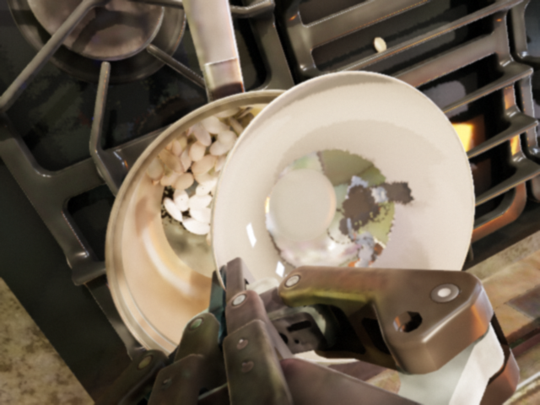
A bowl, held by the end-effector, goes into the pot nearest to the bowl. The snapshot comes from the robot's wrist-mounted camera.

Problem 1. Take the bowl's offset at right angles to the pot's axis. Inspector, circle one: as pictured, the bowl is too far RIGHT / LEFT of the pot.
Right
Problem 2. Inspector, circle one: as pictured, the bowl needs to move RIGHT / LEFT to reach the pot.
Left
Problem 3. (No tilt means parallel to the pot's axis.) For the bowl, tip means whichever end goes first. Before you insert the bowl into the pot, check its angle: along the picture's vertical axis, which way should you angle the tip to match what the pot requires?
Up
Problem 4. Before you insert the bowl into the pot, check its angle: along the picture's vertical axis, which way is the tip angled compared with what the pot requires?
Down
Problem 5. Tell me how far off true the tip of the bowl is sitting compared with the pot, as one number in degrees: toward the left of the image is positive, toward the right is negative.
2°
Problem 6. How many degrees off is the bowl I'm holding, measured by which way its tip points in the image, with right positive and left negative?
-2°
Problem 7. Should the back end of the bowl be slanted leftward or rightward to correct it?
It should be slanted leftward.
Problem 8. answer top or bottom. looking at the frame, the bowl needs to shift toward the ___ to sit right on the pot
bottom
